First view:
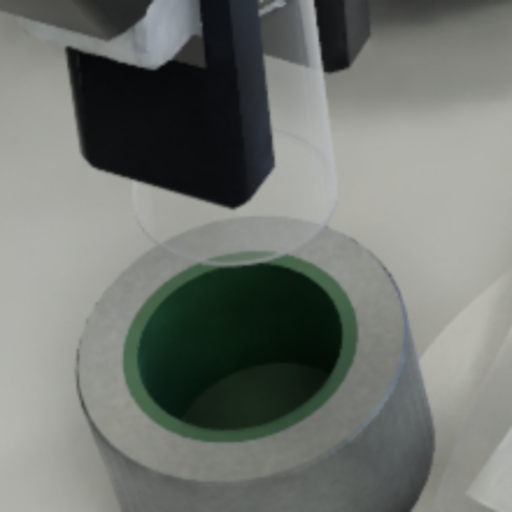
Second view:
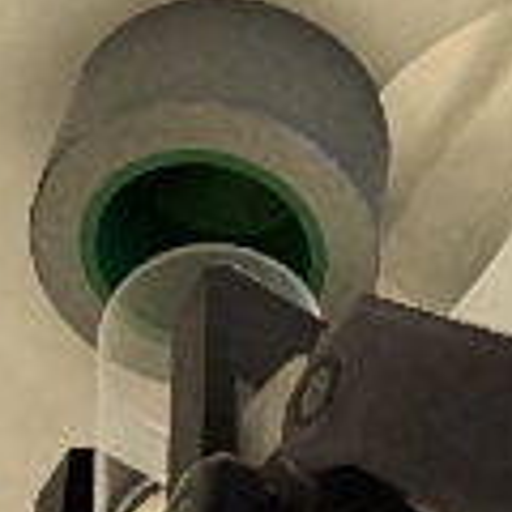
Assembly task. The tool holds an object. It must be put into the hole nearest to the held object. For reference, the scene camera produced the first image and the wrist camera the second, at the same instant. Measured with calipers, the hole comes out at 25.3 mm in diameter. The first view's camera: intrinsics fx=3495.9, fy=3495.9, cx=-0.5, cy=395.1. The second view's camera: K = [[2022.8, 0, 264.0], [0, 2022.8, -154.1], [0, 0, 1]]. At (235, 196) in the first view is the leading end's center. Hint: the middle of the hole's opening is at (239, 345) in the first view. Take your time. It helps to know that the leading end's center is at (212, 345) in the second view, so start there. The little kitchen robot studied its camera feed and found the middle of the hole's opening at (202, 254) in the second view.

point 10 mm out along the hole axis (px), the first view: (223, 295)
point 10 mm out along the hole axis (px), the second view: (189, 309)
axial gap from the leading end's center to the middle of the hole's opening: 21.6 mm
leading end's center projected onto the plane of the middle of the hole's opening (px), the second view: (237, 222)
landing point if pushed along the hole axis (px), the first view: (268, 307)

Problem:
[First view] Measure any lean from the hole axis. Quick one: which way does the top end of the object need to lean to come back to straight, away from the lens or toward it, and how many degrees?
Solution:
Toward the lens, 7°

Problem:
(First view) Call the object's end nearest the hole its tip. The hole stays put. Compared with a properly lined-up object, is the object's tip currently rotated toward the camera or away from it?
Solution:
The tip is rotated 7° toward the camera.

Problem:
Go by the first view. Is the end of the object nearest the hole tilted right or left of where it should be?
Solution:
left

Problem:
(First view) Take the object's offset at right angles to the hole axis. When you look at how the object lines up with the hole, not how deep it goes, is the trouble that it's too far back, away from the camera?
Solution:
Yes

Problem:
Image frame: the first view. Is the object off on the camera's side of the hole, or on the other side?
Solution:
the other side

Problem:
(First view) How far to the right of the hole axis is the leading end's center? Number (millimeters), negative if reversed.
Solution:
4.7

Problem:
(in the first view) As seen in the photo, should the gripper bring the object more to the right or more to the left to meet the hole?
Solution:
It should bring it more to the left.

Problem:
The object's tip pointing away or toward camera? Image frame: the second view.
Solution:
away

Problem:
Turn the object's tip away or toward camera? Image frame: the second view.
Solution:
toward
